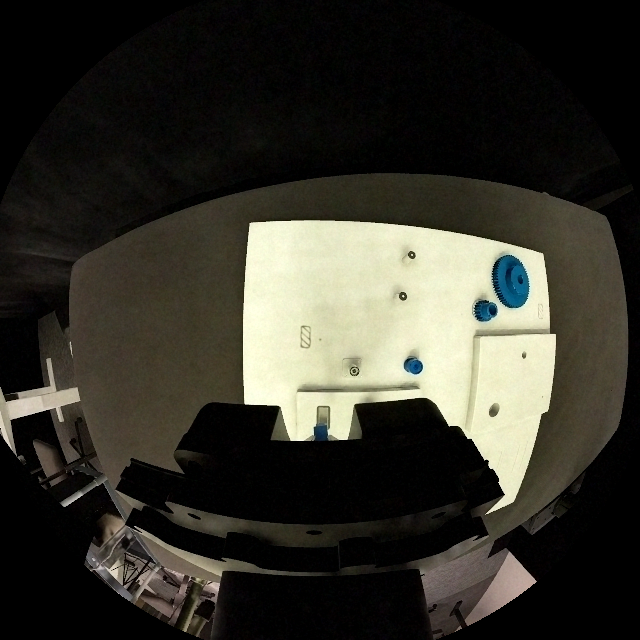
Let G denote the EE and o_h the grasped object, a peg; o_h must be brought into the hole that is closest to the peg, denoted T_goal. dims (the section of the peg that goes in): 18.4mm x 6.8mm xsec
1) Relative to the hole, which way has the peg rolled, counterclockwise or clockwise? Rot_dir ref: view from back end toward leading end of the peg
Counterclockwise

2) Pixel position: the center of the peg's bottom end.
(321, 434)

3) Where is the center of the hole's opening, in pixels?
(323, 418)

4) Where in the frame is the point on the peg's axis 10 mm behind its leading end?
(321, 439)

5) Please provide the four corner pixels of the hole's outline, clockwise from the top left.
(319, 408), (327, 408), (327, 427), (319, 427)

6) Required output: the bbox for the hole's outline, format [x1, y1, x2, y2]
[319, 408, 327, 427]

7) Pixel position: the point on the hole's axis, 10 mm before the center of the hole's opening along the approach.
(323, 422)

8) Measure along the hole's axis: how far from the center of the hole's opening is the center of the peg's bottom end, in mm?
34.5 mm

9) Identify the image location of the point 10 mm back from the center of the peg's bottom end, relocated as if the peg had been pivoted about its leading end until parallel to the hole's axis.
(321, 439)

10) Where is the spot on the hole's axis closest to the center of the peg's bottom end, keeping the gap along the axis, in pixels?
(323, 434)

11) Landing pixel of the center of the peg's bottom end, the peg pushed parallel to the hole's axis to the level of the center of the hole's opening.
(321, 417)
